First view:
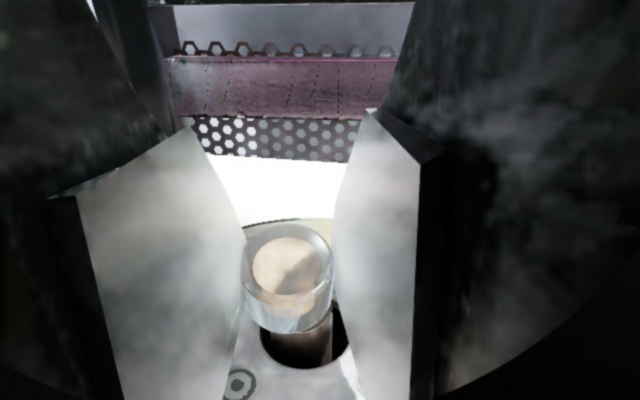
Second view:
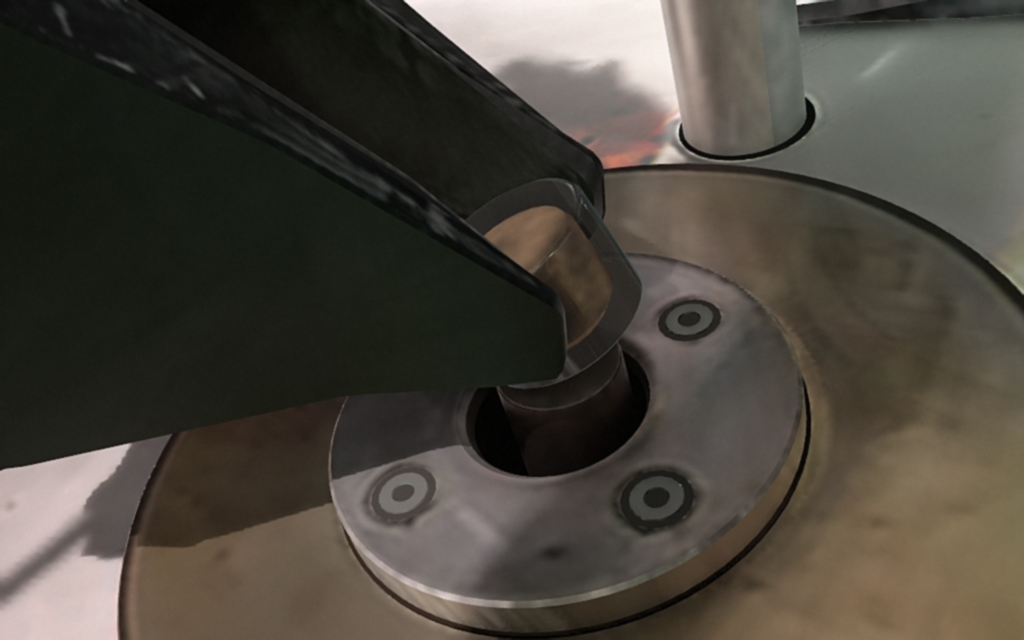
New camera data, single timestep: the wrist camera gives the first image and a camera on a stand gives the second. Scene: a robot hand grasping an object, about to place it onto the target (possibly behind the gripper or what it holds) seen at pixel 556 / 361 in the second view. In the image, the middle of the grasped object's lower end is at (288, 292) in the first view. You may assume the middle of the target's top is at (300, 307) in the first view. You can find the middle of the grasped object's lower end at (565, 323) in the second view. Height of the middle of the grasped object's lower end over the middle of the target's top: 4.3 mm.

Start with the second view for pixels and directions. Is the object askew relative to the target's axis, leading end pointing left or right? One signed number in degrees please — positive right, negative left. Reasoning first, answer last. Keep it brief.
Leading end at (565, 323)
10 mm back along its center line: (528, 273)
If it were straight, that would be at (549, 268)
The difference has a component of 21.6 px left
At about 7.44 px/mm, that's 21.6 / 7.44 = 2.9 mm
Its tail end leans asin(2.9 / 10) = 17° that way, so its leading end points right
Final answer: 17
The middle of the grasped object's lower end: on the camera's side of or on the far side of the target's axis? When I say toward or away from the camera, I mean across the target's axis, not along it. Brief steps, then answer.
The second view: leading end at (565, 323), target at (556, 361)
The first view: leading end at (288, 292), target at (300, 307)
Let g be the gap along the axis, d the offset away from the second view's camera, and s the offset to the right in the second view
s ≈ 2.7 mm
In the second view it looks 4.7 mm out along the axis: 0.75 g + 0.66 d - 0.01 s = 4.7
In the first view it looks -3.1 mm across the axis (right is positive): -0.94 d - 0.33 s = -3.1
Solving: g = 4.2 mm, d = 2.4 mm
Final answer: far side
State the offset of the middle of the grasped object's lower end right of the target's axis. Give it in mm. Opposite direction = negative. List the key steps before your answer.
Leading end at (565, 323), target at (556, 361)
Gap along the axis ≈ 4.3 mm
Pushed straight on, it lands at (572, 346)
Its miss has a component of 19.3 px right
Scale that way ≈ 7.07 px/mm
Offset = 19.3 / 7.07 = 2.7 mm
Final answer: 2.7
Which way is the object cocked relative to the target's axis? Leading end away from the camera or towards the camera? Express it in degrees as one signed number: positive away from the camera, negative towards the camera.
-5
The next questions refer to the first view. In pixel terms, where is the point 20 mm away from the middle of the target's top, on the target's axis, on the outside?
(297, 251)
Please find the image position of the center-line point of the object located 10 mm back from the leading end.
(287, 273)
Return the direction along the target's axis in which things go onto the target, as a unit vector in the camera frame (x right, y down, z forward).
[0.01, 0.87, 0.49]
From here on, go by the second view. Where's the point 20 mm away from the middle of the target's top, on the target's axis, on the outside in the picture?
(521, 250)
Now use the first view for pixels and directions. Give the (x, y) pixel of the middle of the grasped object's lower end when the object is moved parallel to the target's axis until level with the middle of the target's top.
(289, 303)
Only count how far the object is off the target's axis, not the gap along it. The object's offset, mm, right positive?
-3.0 mm
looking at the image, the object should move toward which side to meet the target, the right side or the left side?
the right side
